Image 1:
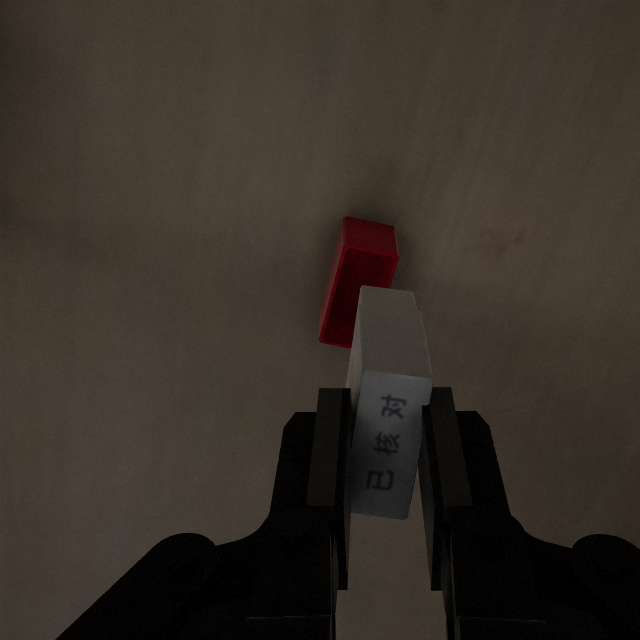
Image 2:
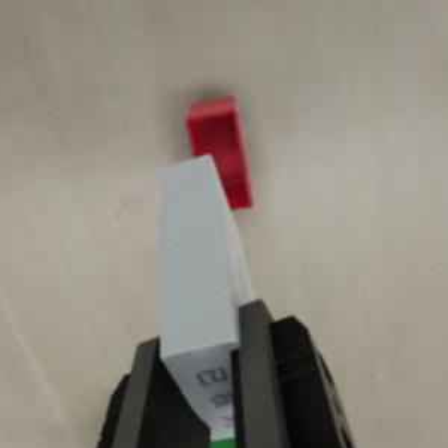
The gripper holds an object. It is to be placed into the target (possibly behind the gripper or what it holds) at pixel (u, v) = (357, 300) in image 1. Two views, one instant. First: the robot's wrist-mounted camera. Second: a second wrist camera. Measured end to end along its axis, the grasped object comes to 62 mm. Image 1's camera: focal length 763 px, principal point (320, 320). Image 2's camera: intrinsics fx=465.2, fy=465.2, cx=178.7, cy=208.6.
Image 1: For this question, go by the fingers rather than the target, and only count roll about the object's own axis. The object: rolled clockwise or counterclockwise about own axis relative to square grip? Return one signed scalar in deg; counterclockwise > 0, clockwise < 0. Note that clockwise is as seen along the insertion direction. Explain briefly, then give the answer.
Across its leading end, its midline runs from (352, 342) to (404, 349)
Square in the fingers, that would run from (352, 346) to (404, 345)
So it's rolled about 9° clockwise
=> -9
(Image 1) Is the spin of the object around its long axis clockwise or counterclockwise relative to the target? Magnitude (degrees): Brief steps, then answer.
Across its leading end, its midline runs from (352, 342) to (404, 349)
Matched to the target, that would run from (352, 340) to (403, 351)
So it's rolled about 6° counterclockwise
=> counterclockwise, 6°
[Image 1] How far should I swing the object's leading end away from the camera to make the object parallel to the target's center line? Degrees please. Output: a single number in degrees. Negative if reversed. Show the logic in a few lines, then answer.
Leading end at (378, 346)
50 mm back along its center line: (383, 422)
If it were straight, that would be at (386, 466)
The difference has a component of 39.4 px closer to the camera
At about 3.39 px/mm, that's 39.4 / 3.39 = 11.6 mm
Its tail end leans asin(11.6 / 50) = 13° that way, so its leading end points farther from the camera
=> -13
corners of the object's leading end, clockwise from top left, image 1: (360, 284), (414, 292), (394, 404), (344, 397)
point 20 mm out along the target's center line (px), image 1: (358, 334)
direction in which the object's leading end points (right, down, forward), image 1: [0.05, -0.31, 0.95]
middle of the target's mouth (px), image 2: (220, 164)
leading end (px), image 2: (203, 206)
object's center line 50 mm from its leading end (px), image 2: (217, 345)
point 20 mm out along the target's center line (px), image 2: (218, 187)
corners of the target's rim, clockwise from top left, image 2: (187, 121), (233, 112), (250, 205), (208, 212)
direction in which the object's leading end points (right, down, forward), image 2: [-0.02, -0.61, 0.79]
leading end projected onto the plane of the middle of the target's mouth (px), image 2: (207, 173)
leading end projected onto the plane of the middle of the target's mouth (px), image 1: (374, 297)
